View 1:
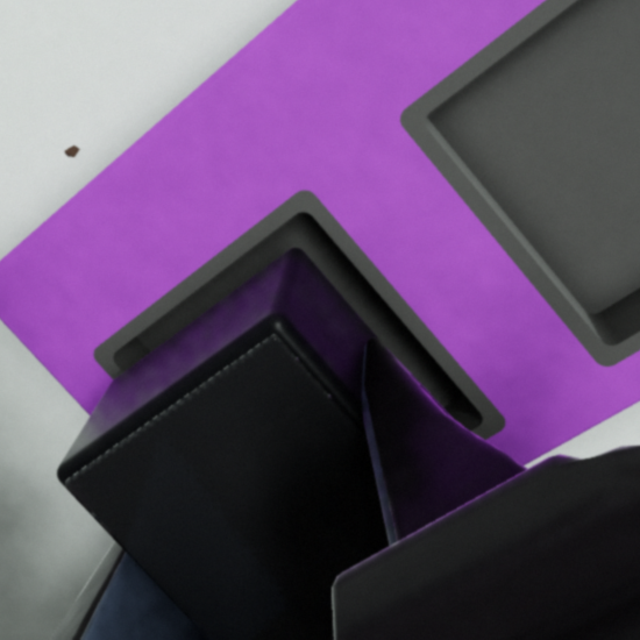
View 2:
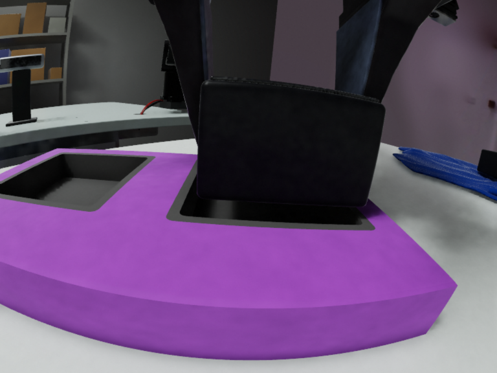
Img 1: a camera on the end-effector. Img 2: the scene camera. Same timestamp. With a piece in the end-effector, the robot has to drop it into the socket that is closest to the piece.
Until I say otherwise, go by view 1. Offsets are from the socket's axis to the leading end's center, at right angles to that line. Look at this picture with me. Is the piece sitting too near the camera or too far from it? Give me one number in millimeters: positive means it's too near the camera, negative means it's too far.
-3.5 mm

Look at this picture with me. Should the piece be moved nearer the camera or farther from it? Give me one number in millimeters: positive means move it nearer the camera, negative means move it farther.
+3.5 mm

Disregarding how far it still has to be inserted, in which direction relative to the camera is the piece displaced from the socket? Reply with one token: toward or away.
away
